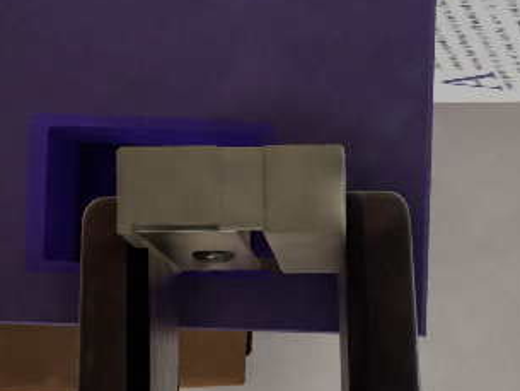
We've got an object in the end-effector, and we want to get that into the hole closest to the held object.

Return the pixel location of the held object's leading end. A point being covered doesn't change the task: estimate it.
x=257, y=224

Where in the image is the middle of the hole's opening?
x=150, y=197

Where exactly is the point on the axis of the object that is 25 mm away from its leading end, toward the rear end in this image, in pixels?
x=234, y=212

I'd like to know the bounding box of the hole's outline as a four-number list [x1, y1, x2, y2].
[43, 125, 258, 268]

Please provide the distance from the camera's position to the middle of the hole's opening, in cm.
14.3 cm

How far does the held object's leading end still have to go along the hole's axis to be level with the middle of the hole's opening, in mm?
Can't tell exactly from nearly end-on: roughly 0 to 14 mm. A side view would settle it.

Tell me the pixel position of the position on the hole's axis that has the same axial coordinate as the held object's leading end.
x=138, y=191

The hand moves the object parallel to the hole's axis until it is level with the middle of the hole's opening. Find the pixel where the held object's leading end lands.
x=262, y=227

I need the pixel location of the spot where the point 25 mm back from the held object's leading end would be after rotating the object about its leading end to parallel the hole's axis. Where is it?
x=240, y=211

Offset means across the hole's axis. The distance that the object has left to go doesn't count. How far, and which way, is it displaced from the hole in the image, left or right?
13.2 mm right

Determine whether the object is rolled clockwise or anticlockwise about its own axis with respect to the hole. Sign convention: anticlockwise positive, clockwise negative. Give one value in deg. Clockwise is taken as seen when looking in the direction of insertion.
+2

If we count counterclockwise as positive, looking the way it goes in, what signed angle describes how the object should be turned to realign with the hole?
-2°

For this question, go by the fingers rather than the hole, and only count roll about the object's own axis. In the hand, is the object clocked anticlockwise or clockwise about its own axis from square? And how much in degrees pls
clockwise, 1°

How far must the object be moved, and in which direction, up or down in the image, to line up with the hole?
3.7 mm up

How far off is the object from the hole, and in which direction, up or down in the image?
3.7 mm down

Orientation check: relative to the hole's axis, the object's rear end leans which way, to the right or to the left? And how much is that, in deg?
left, 1°

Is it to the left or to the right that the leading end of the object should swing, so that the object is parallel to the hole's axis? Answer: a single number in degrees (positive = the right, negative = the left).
-1
